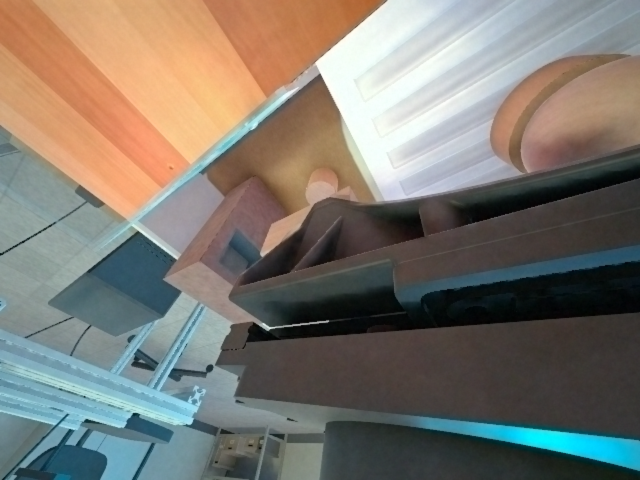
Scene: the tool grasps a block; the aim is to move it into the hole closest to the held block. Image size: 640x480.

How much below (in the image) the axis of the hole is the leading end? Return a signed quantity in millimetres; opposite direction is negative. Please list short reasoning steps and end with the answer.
Leading end at (279, 252), hole at (244, 258)
Gap along the axis ≈ 32.0 mm
Pushed straight in, it lands at (245, 266)
Its miss has a component of 7.8 px down in the image
Scale that way ≈ 1.34 px/mm
Offset = 7.8 / 1.34 = 5.8 mm
So: +5.8
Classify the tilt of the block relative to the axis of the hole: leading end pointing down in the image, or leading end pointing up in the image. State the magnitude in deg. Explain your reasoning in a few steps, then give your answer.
Leading end at (279, 252)
10 mm back along its center line: (290, 247)
If it were straight, that would be at (290, 247)
The difference has a component of 0.0 px down in the image
At about 1.49 px/mm, that's 0.0 / 1.49 = 0.0 mm
Its rear end leans asin(0.0 / 10) = 0° that way
So: 0°
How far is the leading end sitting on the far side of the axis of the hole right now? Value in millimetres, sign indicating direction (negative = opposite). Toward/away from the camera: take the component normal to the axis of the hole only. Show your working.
Leading end at (279, 252), hole at (244, 258)
Gap along the axis ≈ 32.0 mm
Pushed straight in, it lands at (245, 266)
Its miss has a component of 1.9 px closer to the camera
Scale that way ≈ 0.96 px/mm
Offset = 1.9 / 0.96 = 2.0 mm
So: -2.0
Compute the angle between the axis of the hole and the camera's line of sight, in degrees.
48
